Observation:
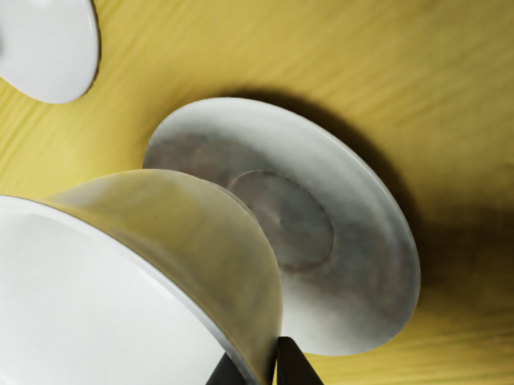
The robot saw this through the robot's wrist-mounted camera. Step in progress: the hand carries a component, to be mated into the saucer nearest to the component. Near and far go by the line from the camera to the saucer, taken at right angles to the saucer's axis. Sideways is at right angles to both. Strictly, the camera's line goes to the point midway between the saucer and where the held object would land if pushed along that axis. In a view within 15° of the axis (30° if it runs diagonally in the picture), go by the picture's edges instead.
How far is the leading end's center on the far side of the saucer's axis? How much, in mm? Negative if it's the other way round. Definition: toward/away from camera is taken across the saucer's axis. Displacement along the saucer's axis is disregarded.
-0.5

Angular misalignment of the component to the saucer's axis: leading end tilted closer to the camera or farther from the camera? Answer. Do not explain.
Farther

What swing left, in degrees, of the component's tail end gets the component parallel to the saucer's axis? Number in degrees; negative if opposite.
3

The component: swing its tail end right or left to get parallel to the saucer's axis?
Left

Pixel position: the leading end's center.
(208, 232)

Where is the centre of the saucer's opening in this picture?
(261, 241)

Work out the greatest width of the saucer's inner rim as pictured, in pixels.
292 px

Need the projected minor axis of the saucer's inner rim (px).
189 px

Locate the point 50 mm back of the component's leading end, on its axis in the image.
(92, 369)

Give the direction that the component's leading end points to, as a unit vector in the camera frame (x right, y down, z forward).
[0.42, -0.50, 0.76]

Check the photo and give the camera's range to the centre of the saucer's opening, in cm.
15.4 cm

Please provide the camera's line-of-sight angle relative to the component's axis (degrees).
48°

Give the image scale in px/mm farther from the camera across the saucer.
2.1

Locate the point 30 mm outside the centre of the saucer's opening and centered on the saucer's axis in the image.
(204, 311)

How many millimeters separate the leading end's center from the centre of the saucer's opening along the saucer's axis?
10.9 mm

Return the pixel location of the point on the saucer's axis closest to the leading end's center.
(242, 265)

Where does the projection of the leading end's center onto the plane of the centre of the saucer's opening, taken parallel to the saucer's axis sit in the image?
(229, 211)
